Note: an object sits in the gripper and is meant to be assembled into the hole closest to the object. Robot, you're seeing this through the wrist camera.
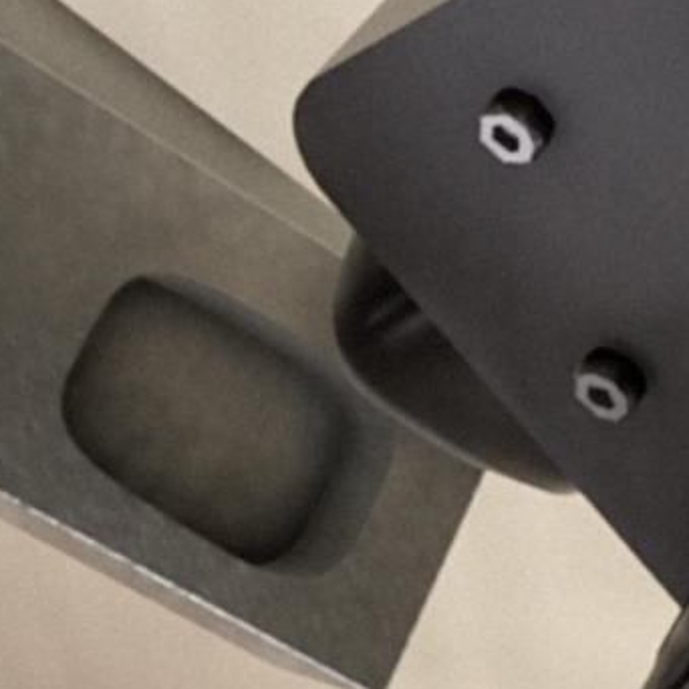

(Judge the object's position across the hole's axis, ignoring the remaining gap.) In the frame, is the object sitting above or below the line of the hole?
Above

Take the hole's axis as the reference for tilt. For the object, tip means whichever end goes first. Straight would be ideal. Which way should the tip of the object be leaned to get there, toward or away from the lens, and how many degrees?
Away from the lens, 9°

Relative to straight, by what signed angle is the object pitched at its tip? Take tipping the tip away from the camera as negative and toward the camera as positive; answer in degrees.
+9°

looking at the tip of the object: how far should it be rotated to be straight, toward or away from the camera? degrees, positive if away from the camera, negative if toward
+9°

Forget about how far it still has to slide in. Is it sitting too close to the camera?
No

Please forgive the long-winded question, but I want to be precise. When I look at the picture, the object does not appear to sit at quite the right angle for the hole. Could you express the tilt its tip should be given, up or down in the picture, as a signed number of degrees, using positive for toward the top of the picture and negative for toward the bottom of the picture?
+21°

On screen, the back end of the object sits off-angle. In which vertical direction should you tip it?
Down

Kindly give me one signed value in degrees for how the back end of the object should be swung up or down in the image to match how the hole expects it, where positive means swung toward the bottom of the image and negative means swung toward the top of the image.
+21°
